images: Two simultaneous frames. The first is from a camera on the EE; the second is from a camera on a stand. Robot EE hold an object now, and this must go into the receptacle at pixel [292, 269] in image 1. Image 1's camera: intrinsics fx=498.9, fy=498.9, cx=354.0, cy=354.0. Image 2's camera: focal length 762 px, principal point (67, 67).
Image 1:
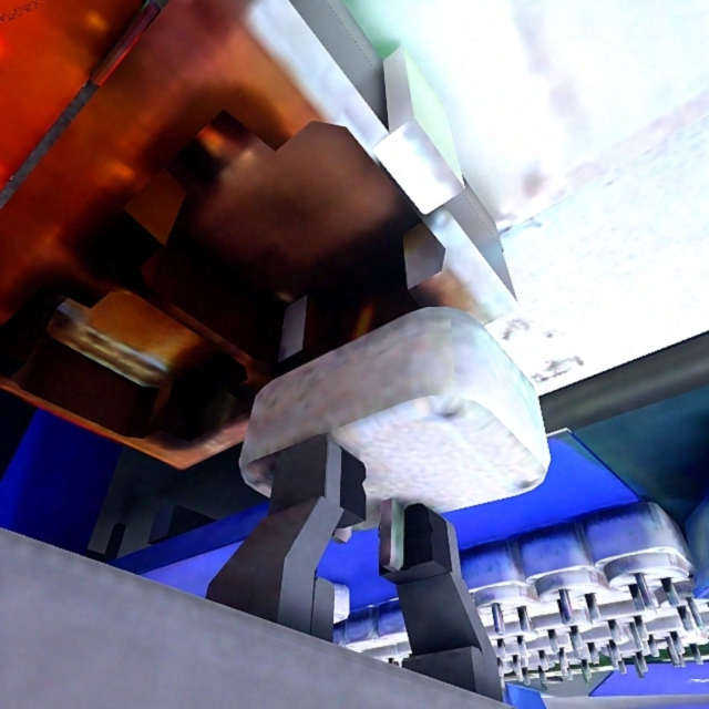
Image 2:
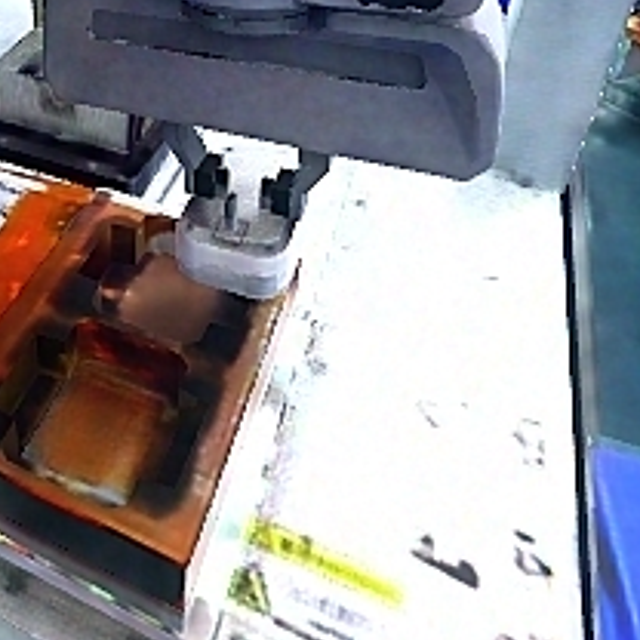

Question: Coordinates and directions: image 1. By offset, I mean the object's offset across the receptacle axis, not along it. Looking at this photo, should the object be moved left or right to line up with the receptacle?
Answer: It should be moved left.
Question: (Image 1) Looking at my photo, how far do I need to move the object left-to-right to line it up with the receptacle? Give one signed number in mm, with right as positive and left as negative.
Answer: -32.1 mm
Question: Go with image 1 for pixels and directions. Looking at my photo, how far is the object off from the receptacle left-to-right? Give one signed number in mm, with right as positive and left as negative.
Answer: +32.1 mm
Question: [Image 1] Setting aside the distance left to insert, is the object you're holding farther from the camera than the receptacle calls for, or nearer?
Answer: Farther
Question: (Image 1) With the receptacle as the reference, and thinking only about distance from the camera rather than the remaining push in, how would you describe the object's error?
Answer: Further from the camera than the target
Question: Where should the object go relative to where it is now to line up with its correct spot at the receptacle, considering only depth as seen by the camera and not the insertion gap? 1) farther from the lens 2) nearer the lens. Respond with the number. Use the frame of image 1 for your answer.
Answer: 2
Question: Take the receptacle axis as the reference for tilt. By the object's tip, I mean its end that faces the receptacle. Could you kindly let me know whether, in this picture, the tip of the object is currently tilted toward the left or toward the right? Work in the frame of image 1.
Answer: The tip is tilted toward the right.
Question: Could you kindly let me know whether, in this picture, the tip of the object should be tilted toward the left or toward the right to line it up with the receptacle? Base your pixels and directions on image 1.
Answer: The tip should be tilted toward the left.
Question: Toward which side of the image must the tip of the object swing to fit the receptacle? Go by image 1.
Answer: Left
